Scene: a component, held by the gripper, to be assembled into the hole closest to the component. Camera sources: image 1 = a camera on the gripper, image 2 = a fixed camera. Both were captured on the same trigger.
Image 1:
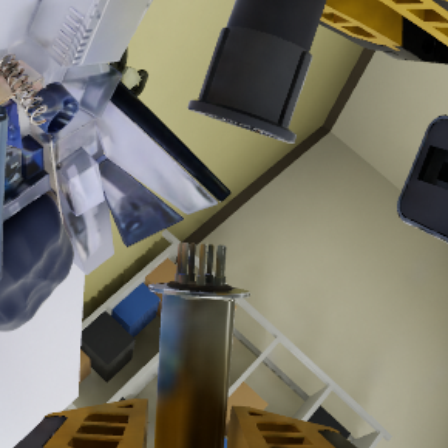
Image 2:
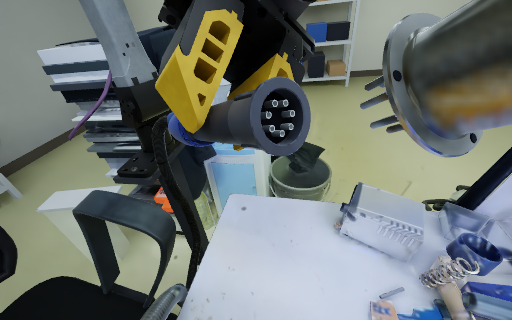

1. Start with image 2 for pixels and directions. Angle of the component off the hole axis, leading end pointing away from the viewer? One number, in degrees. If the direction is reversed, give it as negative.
11

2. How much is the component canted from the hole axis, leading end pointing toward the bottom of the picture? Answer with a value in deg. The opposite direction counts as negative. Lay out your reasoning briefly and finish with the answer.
Leading end at [379, 107]
20 mm back along its center line: [486, 65]
If it were straight, that would be at [497, 96]
The difference has a component of 32.5 px toward the top of the picture
At about 6.2 px/mm, that's 32.5 / 6.2 = 5.2 mm
Its tail end leans asin(5.2 / 20) = 15° that way, so its leading end points toward the bottom of the picture
Answer: 15

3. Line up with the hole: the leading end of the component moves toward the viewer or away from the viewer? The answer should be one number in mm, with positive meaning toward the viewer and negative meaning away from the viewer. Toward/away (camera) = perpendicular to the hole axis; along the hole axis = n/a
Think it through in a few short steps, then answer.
Image 2: leading end at [379, 107], hole at [283, 117]
Image 1: leading end at [202, 243], hole at [240, 125]
Let g be the gap along the axis, d the offset away from image 2's camera, and s the offset downward in image 2
s ≈ -0.4 mm
In image 2 it looks 24.1 mm out along the axis: 0.65 g + 0.76 d = 24.1
In image 1 it looks 34.5 mm out along the axis: 1.0 g + 0.03 d = 34.5
Solving: g = 34.4 mm, d = 2.3 mm
Answer: 2.3
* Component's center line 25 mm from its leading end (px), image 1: [196, 331]
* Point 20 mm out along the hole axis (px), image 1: [217, 195]
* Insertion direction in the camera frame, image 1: [0.31, -0.89, -0.33]
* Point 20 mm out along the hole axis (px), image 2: [326, 113]
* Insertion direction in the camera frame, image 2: [-0.55, -0.11, 0.83]
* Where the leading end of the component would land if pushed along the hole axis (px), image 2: [288, 116]
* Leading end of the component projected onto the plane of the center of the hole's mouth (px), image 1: [242, 126]
